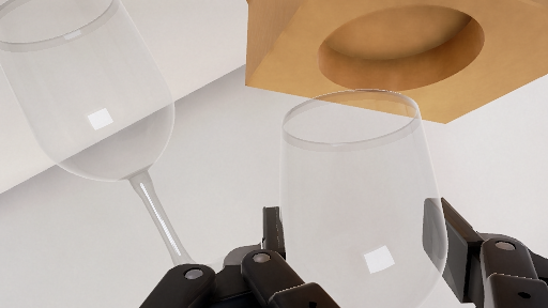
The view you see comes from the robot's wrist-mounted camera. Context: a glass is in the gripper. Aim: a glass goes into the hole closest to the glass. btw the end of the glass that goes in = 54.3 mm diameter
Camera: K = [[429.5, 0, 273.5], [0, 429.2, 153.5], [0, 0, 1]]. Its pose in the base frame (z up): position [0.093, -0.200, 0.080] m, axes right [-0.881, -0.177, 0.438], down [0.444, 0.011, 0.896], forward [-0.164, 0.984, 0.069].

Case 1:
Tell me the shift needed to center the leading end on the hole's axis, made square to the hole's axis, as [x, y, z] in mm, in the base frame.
[-11.6, -23.2, -1.6]

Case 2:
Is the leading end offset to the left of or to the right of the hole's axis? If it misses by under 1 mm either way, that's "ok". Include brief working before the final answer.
Leading end at [348, 119], hole at [396, 56]
Gap along the axis ≈ 14.8 mm
Pushed straight in, it lands at [347, 85]
Its miss has a component of 51.0 px to the left
Scale that way ≈ 2.76 px/mm
Offset = 51.0 / 2.76 = 18.5 mm
So: Left

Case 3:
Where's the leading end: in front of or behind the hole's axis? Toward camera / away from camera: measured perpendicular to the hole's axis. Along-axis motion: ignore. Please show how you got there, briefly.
Leading end at [348, 119], hole at [396, 56]
Gap along the axis ≈ 14.8 mm
Pushed straight in, it lands at [347, 85]
Its miss has a component of 24.0 px away from the viewer
Scale that way ≈ 1.31 px/mm
Offset = 24.0 / 1.31 = 18.3 mm
So: Behind

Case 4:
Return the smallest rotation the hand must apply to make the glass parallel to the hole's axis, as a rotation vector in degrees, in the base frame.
[0, 3, 1]

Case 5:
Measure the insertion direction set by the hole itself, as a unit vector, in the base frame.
[-0.49, 0.30, -0.82]

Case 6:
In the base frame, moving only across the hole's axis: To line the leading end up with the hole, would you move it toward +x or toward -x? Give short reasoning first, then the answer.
Move to the right ≈ 18.5 mm, along [-0.84, -0.40, 0.36]
Move away from the viewer ≈ -18.3 mm, along [-0.22, 0.87, 0.45]
x: 18.5 × -0.84 + -18.3 × -0.22 = -11.5 mm
So: -x
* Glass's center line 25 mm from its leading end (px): [354, 182]
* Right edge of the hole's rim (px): [482, 46]
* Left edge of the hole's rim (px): [317, 64]
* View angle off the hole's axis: 60 deg
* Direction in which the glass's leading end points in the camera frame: [-0.04, -0.95, 0.32]
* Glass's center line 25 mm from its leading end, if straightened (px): [351, 182]
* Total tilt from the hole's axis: 3 deg
